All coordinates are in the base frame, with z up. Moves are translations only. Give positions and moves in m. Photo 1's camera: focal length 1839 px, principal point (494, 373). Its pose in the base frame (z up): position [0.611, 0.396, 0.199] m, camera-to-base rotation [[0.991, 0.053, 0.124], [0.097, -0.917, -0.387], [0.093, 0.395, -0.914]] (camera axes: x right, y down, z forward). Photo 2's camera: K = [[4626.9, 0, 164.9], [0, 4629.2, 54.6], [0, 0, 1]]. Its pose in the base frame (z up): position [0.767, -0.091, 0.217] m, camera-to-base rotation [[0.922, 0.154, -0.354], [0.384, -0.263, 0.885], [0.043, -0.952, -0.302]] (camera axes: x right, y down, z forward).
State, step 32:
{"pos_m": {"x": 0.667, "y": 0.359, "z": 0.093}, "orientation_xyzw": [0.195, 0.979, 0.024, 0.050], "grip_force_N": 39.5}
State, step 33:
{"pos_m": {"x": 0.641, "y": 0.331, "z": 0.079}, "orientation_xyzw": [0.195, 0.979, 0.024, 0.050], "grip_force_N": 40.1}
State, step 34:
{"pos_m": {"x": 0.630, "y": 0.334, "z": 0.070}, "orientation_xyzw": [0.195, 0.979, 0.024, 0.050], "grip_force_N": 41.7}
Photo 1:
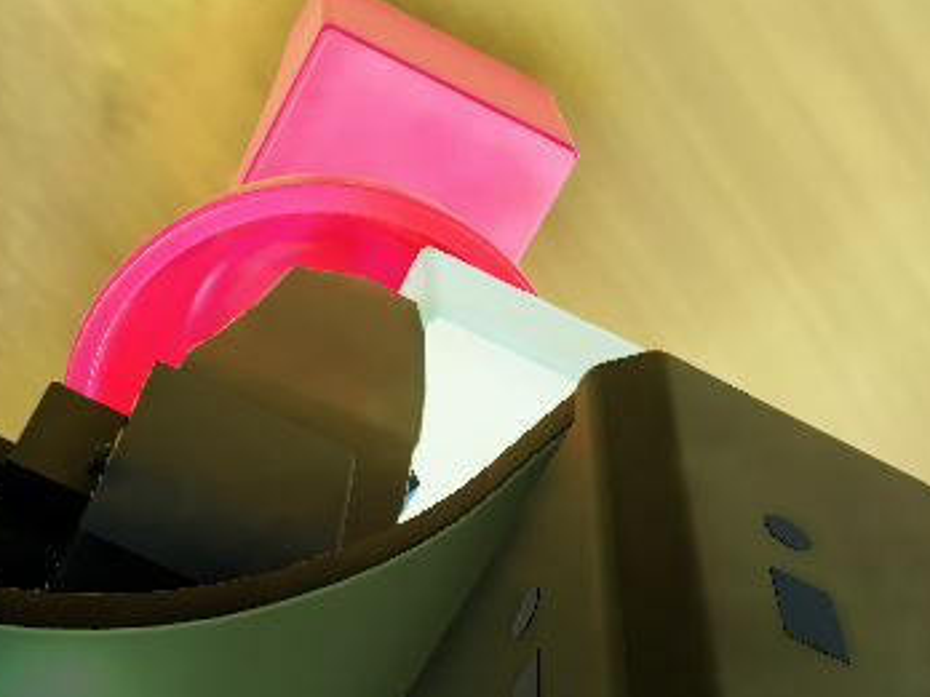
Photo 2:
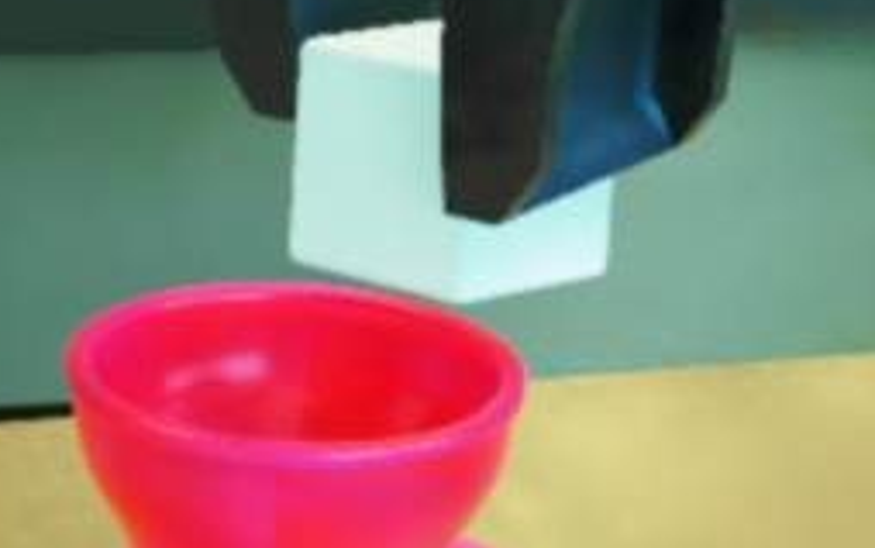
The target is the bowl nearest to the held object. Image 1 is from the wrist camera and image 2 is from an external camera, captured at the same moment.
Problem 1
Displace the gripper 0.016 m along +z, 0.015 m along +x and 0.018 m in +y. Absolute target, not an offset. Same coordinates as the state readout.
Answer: {"x": 0.645, "y": 0.352, "z": 0.086}
